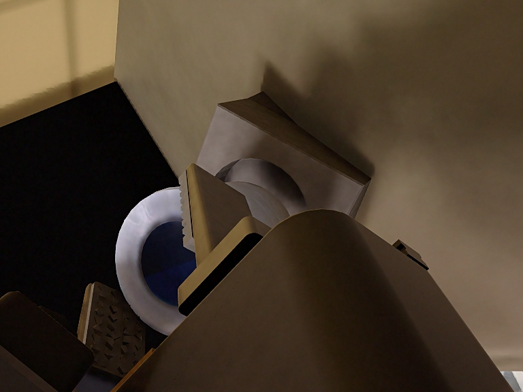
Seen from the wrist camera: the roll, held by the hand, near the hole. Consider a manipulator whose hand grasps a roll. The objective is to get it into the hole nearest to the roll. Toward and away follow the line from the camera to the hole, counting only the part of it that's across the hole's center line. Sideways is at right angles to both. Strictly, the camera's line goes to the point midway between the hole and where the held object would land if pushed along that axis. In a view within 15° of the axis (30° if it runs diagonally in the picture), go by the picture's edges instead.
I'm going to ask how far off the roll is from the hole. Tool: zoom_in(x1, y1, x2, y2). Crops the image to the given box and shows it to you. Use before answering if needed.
zoom_in(140, 110, 400, 370)
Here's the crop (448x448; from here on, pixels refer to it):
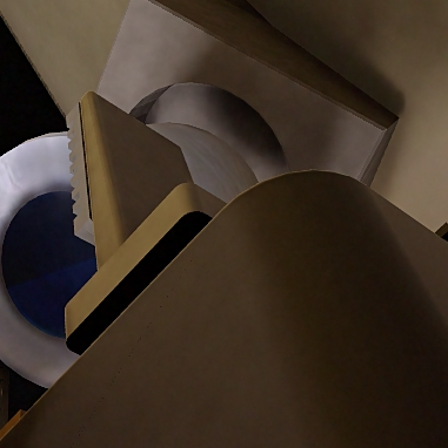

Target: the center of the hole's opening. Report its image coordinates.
[198, 179]

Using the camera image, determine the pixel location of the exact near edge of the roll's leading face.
[255, 175]

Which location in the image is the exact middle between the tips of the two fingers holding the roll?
[40, 230]

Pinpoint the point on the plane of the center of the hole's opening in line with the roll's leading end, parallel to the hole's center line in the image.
[211, 199]

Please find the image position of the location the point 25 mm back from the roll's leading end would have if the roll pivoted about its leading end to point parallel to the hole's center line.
[120, 262]

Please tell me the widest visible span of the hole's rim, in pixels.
196

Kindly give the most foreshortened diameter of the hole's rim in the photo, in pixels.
168

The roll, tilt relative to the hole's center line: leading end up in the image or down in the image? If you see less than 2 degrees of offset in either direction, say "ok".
down

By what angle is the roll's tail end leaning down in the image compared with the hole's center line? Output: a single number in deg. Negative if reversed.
-7

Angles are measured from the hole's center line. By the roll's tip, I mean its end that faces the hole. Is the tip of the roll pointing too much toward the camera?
No

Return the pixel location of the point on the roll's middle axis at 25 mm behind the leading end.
[126, 243]

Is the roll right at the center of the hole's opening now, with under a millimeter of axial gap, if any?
no

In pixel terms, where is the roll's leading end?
[169, 228]

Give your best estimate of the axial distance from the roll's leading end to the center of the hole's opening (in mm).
25.9

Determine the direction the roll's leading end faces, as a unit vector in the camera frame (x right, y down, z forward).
[0.37, -0.06, 0.93]

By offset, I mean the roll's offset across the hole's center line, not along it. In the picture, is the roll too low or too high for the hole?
It's too low in the picture.

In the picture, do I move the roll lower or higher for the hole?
Move it higher in the picture.
